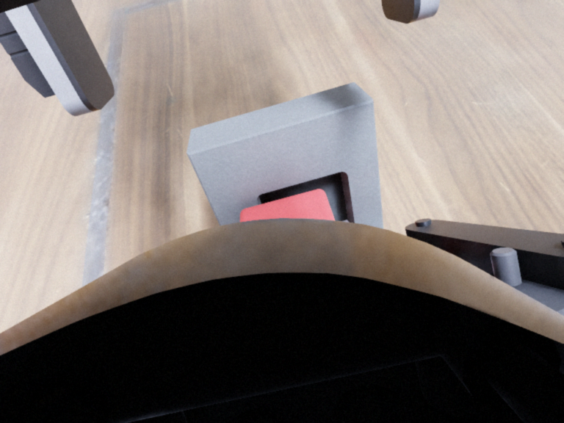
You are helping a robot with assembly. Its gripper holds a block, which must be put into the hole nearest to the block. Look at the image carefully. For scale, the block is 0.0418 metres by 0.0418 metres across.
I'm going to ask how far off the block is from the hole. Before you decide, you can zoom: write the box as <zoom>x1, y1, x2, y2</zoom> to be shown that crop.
<zoom>140, 140, 410, 410</zoom>
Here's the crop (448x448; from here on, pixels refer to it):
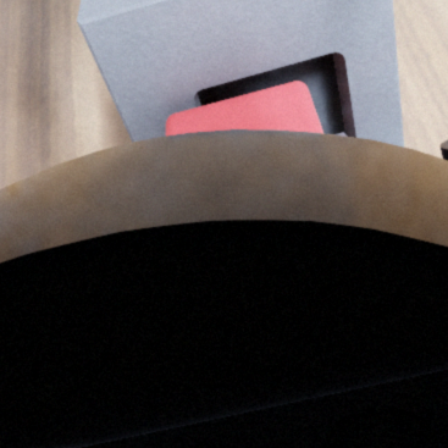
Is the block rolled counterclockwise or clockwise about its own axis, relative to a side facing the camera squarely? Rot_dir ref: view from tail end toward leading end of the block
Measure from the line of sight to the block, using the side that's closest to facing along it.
counterclockwise
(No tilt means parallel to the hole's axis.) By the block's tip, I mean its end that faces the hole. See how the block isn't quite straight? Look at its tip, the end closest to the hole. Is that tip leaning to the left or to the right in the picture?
Right
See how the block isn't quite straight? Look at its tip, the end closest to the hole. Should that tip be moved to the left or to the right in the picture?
Left
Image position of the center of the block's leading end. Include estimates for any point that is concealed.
(250, 148)
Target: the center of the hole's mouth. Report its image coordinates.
(281, 131)
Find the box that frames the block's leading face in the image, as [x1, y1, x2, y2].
[165, 76, 326, 210]
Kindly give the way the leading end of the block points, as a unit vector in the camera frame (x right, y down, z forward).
[-0.08, -0.57, 0.81]
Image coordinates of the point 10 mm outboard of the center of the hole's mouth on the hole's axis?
(288, 151)
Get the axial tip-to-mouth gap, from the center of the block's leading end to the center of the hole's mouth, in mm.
2.7 mm
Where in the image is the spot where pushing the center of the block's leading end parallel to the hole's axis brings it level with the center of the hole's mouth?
(249, 142)
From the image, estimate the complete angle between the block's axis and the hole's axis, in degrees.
3 deg
